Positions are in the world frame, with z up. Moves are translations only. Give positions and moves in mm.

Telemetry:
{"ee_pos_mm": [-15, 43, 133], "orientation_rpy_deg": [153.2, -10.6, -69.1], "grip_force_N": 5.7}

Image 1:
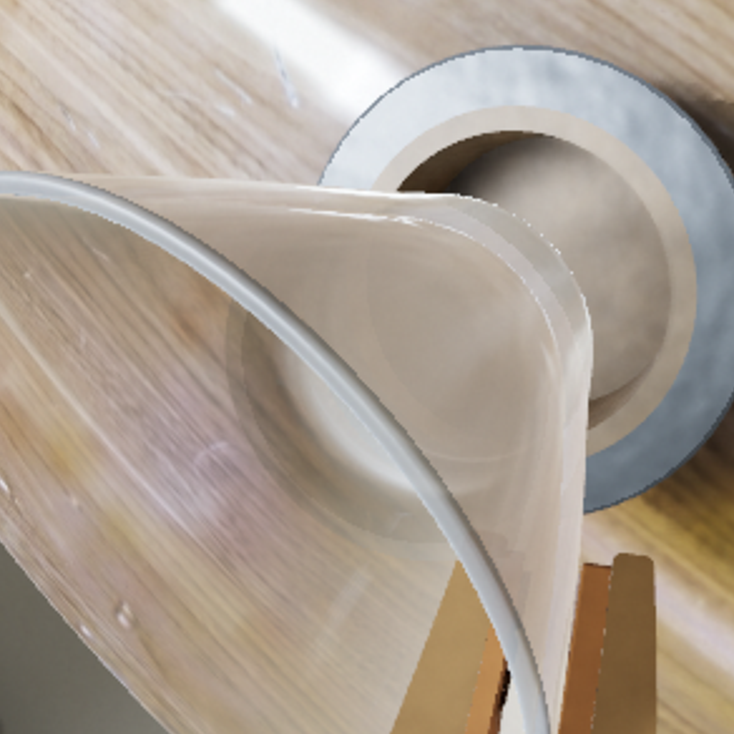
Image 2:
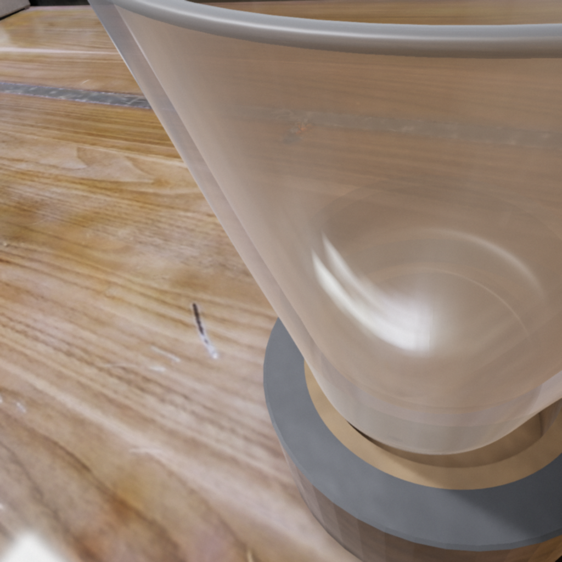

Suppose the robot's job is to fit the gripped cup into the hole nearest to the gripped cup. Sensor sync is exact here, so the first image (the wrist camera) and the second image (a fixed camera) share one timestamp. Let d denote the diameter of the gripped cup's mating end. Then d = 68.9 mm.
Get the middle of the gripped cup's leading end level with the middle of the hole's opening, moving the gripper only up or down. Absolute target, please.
[-15, 43, 117]

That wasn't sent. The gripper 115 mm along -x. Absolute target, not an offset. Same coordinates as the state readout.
[-130, 43, 133]

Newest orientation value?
[153.2, -10.6, -69.1]
